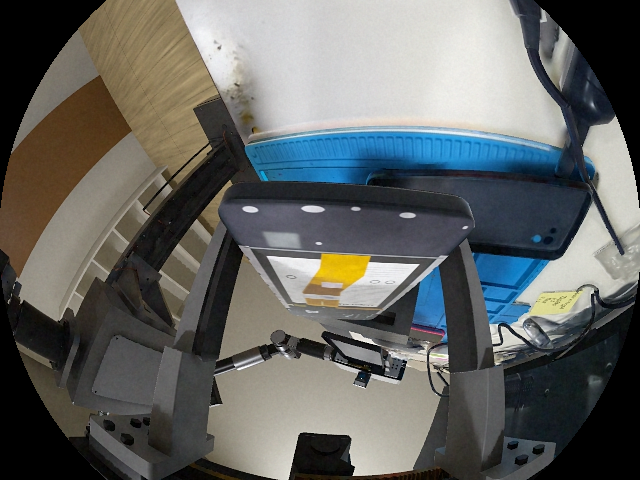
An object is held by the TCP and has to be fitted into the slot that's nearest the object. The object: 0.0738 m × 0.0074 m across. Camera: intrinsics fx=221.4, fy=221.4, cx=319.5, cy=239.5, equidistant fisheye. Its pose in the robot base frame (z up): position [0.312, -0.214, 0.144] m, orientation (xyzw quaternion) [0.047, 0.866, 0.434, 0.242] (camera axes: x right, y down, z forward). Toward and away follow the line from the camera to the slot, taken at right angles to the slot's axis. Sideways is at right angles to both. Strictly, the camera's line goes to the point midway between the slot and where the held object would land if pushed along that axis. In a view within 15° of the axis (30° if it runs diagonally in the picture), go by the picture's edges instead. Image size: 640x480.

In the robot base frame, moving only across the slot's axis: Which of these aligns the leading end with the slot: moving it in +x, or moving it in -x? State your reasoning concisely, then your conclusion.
Move right ≈ 21.3 mm, along [-0.67, 0.00, -0.74]
Move away from the camera ≈ 0.0 mm, along [0.74, 0.00, -0.67]
x: 21.3 × -0.67 + 0.0 × 0.74 = -14.3 mm
Answer: -x
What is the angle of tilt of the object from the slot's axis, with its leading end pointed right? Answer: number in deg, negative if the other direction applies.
-9
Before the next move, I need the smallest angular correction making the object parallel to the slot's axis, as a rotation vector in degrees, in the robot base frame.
[4, 0, 19]
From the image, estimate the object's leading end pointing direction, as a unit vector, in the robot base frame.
[0.32, 0.94, -0.07]
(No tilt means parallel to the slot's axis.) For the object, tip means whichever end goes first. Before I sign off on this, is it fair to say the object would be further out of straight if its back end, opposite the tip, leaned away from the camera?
No
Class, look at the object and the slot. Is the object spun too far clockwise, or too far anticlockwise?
anticlockwise
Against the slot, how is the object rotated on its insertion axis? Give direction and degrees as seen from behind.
Anticlockwise 17°
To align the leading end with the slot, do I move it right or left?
Right
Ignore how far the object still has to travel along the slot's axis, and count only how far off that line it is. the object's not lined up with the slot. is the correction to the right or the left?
to the right
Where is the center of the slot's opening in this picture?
[355, 310]
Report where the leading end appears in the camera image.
[332, 314]
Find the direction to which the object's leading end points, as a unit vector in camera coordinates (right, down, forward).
[0.02, 0.49, 0.87]
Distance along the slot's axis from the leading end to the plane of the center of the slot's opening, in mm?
Can't tell exactly at this size: roughly 12 to 35 mm. A closer look would settle it.
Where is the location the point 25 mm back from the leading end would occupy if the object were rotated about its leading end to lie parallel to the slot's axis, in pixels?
[324, 304]
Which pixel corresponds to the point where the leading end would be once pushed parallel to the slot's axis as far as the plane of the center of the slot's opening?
[337, 321]
